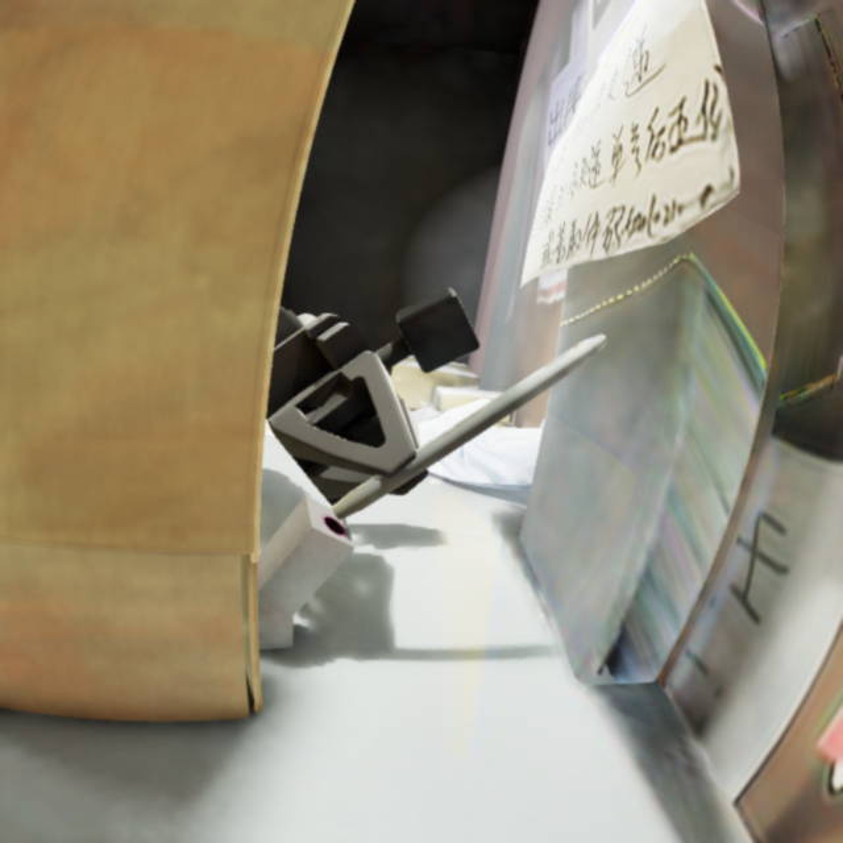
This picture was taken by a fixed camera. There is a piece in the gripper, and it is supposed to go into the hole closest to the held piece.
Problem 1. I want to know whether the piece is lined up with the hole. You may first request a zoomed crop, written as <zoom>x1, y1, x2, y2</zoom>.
<zoom>270, 420, 410, 560</zoom>
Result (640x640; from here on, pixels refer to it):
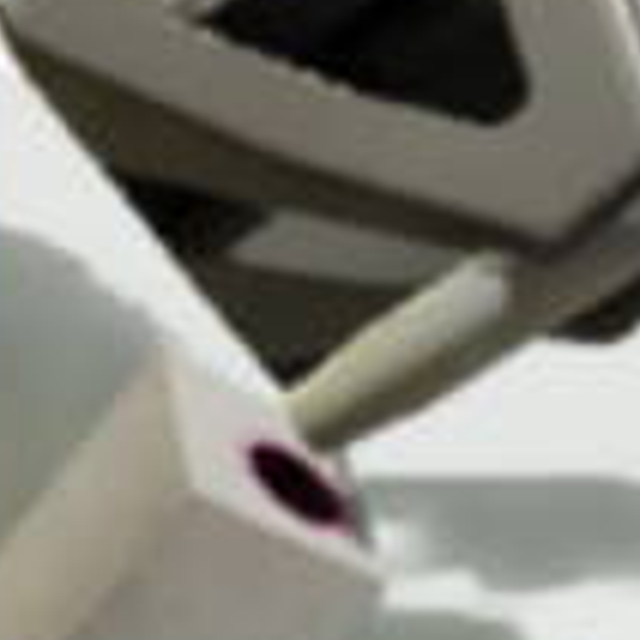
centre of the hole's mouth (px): [295, 484]
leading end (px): [302, 428]
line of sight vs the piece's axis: 78°
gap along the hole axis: 4.1 mm
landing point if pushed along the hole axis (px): [276, 459]
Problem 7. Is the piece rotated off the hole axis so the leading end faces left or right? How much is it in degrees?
left, 17°
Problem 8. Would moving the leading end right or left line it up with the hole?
right
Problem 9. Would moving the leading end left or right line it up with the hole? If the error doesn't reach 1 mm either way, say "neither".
right
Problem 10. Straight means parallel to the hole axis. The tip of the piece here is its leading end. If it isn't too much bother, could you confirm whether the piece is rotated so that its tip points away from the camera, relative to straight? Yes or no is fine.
No
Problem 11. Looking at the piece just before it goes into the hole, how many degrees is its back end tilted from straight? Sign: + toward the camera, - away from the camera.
-11°
